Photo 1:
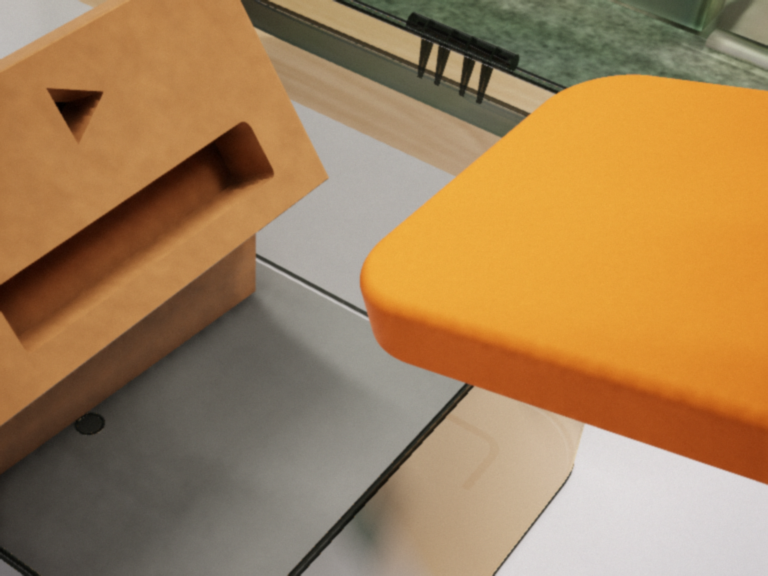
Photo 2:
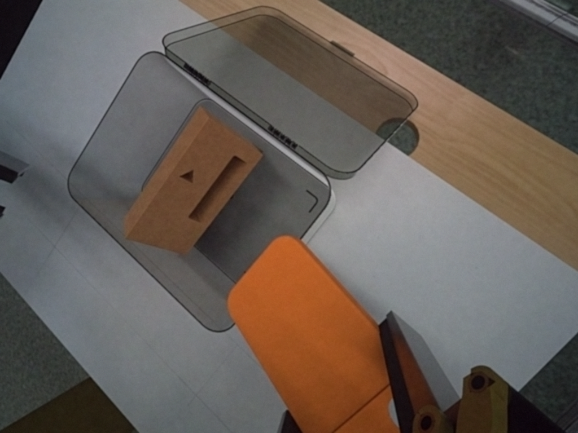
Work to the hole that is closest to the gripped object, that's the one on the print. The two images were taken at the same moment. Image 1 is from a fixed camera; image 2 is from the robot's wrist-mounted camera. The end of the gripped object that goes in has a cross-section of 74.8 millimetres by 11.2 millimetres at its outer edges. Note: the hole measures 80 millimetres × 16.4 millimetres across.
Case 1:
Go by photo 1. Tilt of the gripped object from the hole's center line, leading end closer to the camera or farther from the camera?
Closer
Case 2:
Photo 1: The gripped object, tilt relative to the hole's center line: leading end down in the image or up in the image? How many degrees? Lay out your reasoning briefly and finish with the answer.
Leading end at (470, 191)
50 mm back along its center line: (743, 250)
If it were straight, that would be at (723, 162)
The difference has a component of 91.8 px down in the image
At about 7.02 px/mm, that's 91.8 / 7.02 = 13.1 mm
Its tail end leans asin(13.1 / 50) = 15° that way, so its leading end points up in the image
So: Up, 15 deg
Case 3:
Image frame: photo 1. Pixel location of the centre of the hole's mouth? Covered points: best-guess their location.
(144, 228)
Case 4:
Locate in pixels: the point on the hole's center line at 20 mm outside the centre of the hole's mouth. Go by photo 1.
(191, 223)
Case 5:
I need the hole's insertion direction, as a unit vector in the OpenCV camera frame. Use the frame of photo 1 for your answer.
[-0.66, 0.02, 0.75]
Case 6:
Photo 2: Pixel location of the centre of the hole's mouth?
(217, 190)
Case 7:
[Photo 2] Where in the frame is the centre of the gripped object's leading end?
(255, 265)
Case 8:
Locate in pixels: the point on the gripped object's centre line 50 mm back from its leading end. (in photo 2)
(298, 322)
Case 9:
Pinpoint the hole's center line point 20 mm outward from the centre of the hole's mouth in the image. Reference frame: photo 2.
(222, 201)
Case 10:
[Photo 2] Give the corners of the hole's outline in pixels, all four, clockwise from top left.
(234, 154), (247, 163), (201, 223), (187, 217)
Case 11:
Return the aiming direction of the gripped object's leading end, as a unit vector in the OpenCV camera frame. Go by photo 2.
[-0.60, -0.65, 0.46]
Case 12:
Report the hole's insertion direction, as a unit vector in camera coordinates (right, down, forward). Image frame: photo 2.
[-0.44, -0.57, 0.69]
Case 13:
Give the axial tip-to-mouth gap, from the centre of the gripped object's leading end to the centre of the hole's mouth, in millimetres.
106.8 mm
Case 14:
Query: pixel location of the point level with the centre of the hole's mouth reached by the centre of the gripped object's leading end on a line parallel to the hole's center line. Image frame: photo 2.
(217, 190)
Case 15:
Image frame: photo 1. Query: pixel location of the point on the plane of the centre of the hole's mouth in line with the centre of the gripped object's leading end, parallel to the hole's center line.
(146, 228)
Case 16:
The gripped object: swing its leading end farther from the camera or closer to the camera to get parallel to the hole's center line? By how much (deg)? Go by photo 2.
Farther, 14 deg
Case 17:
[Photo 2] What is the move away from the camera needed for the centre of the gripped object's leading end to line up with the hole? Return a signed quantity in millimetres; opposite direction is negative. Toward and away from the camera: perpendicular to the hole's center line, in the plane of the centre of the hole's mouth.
0.0
